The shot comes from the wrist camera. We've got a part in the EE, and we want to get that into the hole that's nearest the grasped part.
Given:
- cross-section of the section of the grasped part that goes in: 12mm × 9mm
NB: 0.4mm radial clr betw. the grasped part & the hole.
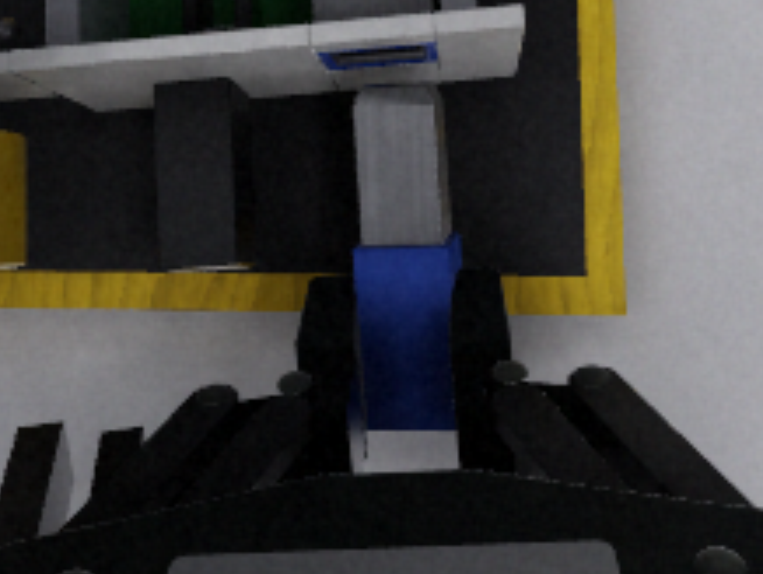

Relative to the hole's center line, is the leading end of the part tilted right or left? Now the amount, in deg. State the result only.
1° right
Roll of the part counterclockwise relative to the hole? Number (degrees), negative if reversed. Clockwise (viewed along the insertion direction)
8
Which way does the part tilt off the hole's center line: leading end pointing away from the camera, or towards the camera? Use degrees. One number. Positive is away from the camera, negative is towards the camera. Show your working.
If it were straight, the part would be seen about 80° from end-on
It's seen about 93° from end-on
Its rear end leans 93 - 80 = 13° away from the camera, so its leading end points towards the camera
=> -13
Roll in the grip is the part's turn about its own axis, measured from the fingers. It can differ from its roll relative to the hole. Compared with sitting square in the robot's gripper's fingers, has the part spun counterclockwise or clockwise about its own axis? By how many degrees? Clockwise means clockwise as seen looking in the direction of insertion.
8° counterclockwise
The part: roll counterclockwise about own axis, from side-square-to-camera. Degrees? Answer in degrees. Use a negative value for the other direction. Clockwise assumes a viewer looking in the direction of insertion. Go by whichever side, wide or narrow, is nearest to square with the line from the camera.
11
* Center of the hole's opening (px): (378, 57)
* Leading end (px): (396, 83)
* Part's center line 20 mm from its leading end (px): (405, 219)
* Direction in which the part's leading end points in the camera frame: [-0.07, -1.00, 0.02]
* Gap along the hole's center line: 3.7 mm
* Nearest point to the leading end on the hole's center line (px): (380, 82)
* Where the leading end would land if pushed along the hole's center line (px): (394, 59)
